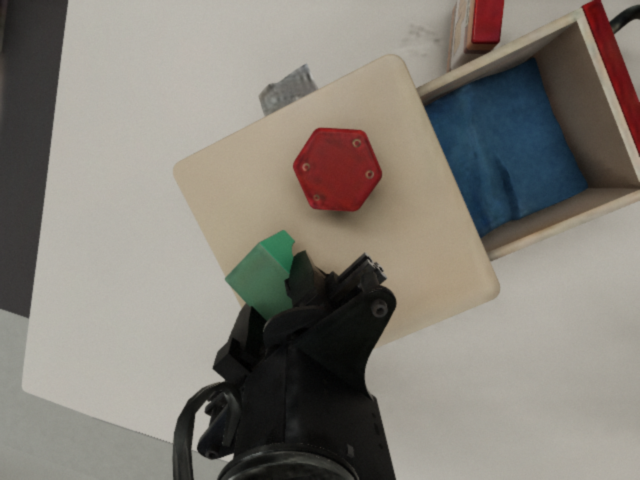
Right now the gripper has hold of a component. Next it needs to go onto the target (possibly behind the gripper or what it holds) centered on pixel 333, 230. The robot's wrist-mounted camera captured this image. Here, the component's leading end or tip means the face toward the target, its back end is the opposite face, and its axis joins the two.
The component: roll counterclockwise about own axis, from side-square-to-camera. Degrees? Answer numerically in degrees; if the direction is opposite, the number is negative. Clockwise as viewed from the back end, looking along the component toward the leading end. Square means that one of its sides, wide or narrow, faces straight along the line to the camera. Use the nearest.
-4
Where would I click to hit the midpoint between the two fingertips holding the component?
(289, 290)
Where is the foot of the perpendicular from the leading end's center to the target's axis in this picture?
(330, 234)
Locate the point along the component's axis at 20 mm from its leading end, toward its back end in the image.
(291, 298)
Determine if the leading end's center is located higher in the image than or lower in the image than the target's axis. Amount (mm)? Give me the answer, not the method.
28 mm lower
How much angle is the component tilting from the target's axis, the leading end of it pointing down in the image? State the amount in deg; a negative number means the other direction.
-7
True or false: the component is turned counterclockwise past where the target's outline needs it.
True
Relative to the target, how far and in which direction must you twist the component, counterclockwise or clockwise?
Twist it 20° clockwise.
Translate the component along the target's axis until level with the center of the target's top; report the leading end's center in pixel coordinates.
(309, 276)
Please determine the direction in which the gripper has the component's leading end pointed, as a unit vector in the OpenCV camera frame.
[0.29, -0.24, 0.93]
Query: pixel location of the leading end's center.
(304, 284)
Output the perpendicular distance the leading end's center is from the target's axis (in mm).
32
